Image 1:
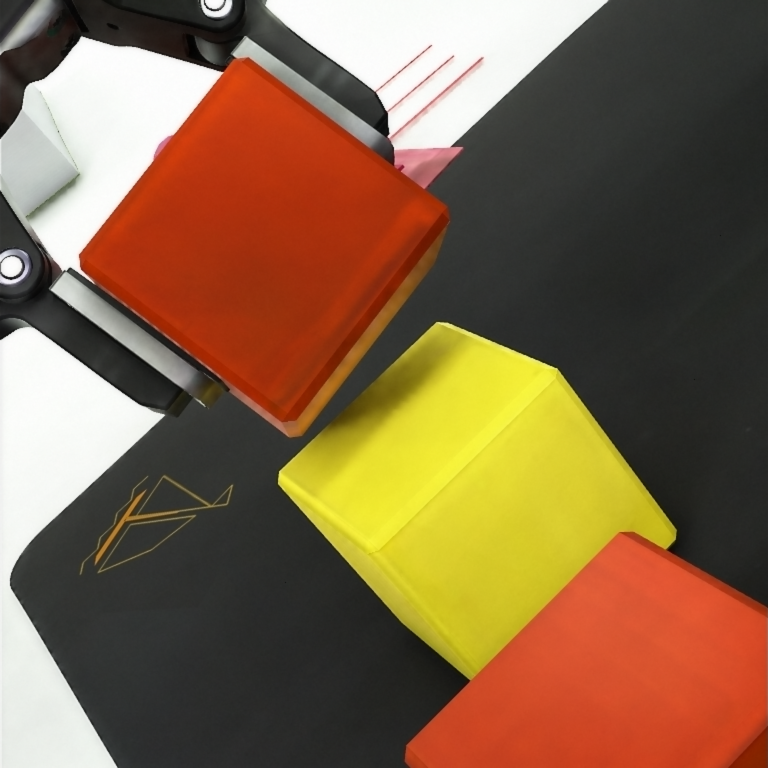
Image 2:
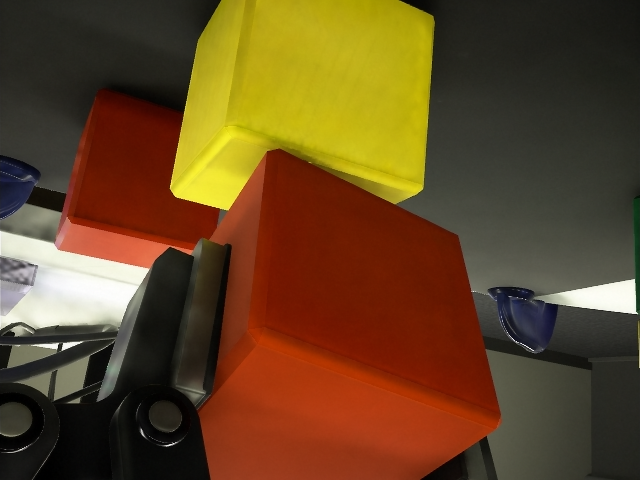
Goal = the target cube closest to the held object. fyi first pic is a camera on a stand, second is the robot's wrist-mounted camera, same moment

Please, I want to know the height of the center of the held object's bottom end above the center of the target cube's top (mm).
16 mm

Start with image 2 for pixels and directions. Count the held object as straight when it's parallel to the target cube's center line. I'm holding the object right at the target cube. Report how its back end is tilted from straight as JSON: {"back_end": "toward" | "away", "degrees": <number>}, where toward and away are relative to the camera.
{"back_end": "toward", "degrees": 31}

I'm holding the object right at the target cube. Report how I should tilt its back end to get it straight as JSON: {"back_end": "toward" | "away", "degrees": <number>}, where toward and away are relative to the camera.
{"back_end": "away", "degrees": 31}

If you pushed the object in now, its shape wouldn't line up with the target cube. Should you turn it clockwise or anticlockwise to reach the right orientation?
Turn it anticlockwise.

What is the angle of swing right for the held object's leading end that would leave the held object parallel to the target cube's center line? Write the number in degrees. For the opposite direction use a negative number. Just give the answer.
3

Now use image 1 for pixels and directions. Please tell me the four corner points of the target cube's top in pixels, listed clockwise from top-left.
(273, 473), (438, 316), (553, 365), (365, 547)

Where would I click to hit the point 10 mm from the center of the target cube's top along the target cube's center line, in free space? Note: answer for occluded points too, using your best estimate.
(376, 387)

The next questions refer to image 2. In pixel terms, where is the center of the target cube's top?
(287, 195)

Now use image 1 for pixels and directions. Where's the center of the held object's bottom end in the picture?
(370, 335)

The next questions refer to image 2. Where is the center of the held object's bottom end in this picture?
(315, 258)

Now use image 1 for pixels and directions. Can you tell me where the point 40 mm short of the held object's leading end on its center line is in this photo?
(209, 213)

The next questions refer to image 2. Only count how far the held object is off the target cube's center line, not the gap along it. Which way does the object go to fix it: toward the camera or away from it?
Away from the camera, 3 mm.

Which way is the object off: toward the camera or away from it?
Toward the camera, 3 mm.

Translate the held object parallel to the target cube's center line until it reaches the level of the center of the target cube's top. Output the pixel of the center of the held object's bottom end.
(322, 196)

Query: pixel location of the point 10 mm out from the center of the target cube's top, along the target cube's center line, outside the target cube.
(282, 233)

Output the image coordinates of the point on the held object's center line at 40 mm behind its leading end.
(313, 404)

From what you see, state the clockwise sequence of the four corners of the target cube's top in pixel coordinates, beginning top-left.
(228, 134), (424, 194), (328, 237), (169, 196)

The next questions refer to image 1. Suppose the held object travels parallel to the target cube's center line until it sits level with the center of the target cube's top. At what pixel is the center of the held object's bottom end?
(416, 392)

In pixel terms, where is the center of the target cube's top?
(405, 422)

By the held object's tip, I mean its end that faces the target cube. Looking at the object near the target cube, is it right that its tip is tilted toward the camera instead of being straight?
Yes

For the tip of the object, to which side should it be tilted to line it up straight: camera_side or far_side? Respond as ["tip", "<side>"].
["tip", "far_side"]
